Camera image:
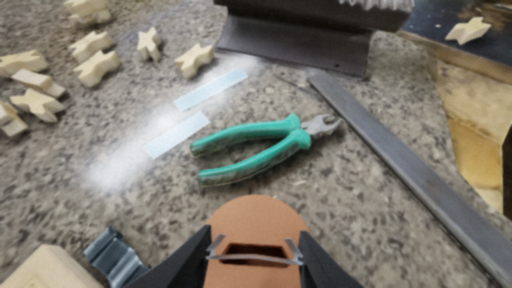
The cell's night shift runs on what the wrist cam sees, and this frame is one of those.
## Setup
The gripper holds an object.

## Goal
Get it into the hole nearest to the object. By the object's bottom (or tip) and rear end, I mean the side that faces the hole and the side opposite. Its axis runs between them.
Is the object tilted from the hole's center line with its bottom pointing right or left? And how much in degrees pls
Left, 1°
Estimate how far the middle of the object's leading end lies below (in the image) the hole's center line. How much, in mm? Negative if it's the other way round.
-2.6
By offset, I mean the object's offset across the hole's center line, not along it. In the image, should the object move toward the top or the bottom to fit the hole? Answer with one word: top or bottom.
bottom
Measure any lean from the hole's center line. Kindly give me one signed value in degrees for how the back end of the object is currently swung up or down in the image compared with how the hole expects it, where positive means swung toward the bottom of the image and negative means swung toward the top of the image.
+6°
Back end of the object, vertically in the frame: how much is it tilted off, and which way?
6°, down
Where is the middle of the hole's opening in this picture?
x=255, y=254
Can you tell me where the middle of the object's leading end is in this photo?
x=254, y=247
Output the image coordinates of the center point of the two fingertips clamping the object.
x=255, y=237
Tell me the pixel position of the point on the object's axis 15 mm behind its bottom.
x=254, y=248
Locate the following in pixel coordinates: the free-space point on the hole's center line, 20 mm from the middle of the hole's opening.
x=254, y=253
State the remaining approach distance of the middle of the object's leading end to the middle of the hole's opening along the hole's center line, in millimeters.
Can't tell exactly when looking along the axis: probably 11 to 27 mm. A look from the side would settle it.
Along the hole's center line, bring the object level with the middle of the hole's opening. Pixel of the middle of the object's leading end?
x=255, y=250
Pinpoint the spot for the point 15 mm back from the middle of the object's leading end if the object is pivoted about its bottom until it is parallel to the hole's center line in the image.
x=253, y=245
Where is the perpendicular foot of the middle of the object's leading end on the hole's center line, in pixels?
x=254, y=252
